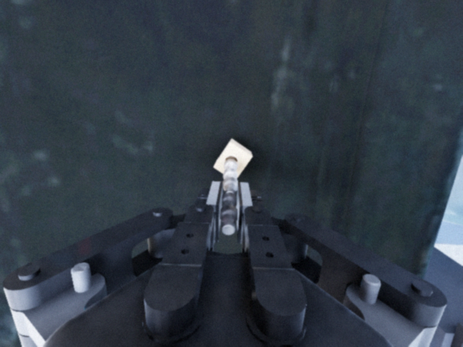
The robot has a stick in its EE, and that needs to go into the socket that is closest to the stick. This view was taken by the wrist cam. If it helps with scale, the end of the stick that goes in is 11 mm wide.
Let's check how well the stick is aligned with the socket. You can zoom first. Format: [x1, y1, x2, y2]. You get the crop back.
[200, 130, 300, 230]
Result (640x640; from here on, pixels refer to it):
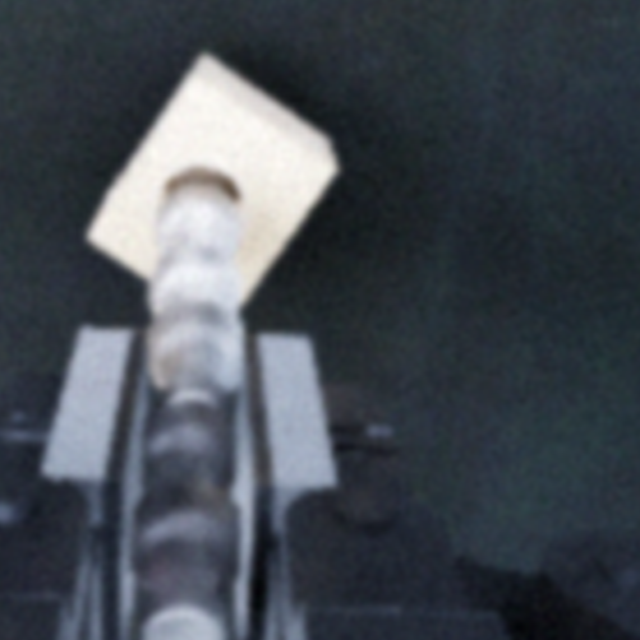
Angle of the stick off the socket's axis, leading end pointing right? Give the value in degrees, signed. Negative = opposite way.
-1
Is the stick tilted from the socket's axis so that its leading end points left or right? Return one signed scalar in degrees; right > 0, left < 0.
-1
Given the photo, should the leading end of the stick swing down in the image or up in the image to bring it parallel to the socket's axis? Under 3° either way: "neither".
down
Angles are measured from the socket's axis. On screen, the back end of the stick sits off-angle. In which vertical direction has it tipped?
Down
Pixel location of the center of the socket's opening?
(200, 211)
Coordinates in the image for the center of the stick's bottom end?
(198, 222)
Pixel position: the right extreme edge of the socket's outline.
(245, 211)
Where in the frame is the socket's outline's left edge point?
(155, 211)
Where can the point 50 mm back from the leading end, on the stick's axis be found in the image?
(189, 446)
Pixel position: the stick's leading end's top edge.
(198, 183)
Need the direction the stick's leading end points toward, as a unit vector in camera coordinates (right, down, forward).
[0.02, -0.48, 0.88]
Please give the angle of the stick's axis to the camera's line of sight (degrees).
26°
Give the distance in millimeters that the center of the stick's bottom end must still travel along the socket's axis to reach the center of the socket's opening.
Hard to tell when looking along the axis: probably 0 to 15 mm. A side view would settle it.
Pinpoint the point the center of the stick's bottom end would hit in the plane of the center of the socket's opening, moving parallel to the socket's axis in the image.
(199, 215)
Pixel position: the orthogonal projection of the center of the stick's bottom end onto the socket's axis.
(198, 218)
